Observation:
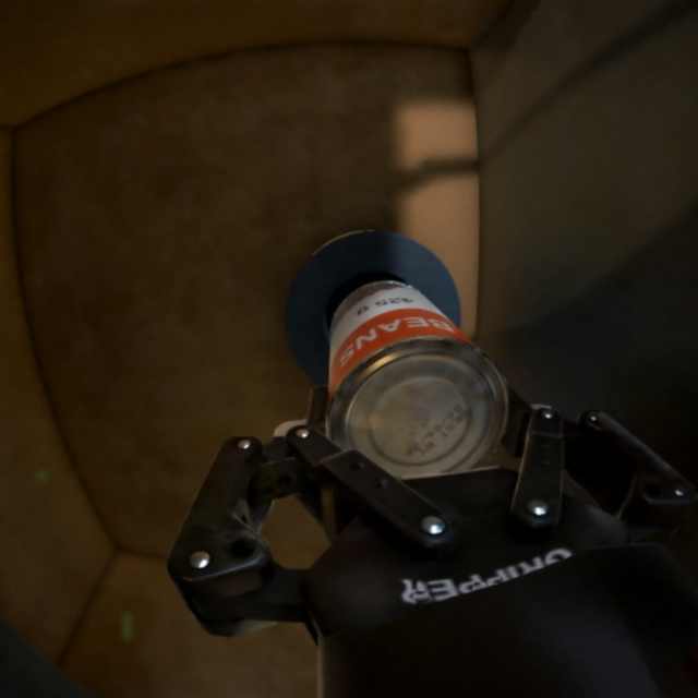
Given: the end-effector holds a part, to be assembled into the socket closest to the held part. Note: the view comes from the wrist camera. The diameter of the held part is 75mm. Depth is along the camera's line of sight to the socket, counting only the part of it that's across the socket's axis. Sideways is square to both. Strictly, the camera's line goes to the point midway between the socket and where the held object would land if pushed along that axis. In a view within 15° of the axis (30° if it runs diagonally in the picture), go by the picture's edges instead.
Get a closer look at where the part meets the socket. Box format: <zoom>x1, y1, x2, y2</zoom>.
<zoom>290, 190, 530, 430</zoom>
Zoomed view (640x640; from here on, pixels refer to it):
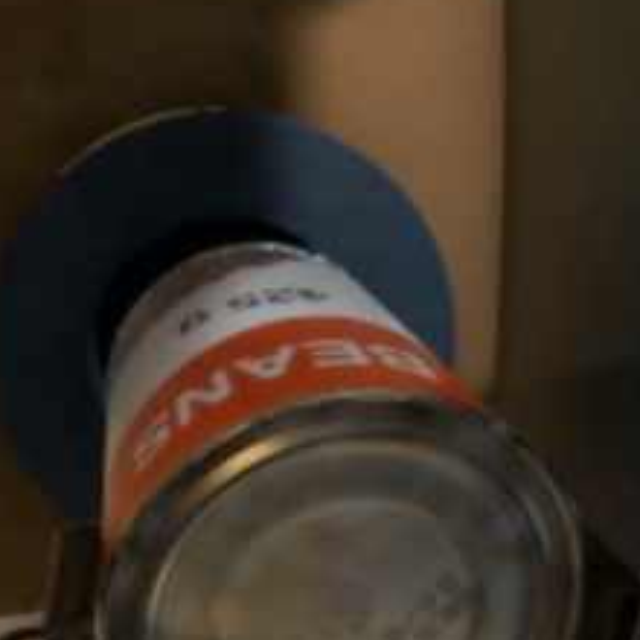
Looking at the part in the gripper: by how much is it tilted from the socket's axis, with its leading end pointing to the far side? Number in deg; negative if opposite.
-1
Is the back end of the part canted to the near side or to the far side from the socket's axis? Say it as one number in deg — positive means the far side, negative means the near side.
1
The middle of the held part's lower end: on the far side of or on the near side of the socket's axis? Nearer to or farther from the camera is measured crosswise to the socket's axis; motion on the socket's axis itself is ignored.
Far side
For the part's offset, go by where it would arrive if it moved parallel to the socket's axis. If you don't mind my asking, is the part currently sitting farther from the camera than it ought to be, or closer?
farther
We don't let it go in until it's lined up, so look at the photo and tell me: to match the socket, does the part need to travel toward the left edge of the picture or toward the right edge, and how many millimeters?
Toward the left edge, 3.5 mm
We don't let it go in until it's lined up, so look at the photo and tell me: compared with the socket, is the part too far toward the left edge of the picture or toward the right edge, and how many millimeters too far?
Toward the right edge, 3.5 mm
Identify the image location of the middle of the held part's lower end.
(256, 390)
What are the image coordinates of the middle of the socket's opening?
(226, 353)
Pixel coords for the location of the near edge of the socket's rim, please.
(172, 228)
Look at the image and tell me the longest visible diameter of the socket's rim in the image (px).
272
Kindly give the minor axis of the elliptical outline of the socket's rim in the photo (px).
260
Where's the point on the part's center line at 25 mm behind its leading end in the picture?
(270, 426)
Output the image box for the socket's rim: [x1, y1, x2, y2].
[90, 217, 360, 479]
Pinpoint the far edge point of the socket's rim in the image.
(275, 469)
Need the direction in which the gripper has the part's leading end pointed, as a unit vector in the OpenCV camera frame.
[-0.03, -0.35, 0.94]
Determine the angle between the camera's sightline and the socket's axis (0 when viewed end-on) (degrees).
16
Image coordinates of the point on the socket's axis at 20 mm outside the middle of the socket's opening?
(234, 373)
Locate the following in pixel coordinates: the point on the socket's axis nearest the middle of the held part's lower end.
(237, 381)
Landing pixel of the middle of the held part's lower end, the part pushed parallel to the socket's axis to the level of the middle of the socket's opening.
(243, 361)
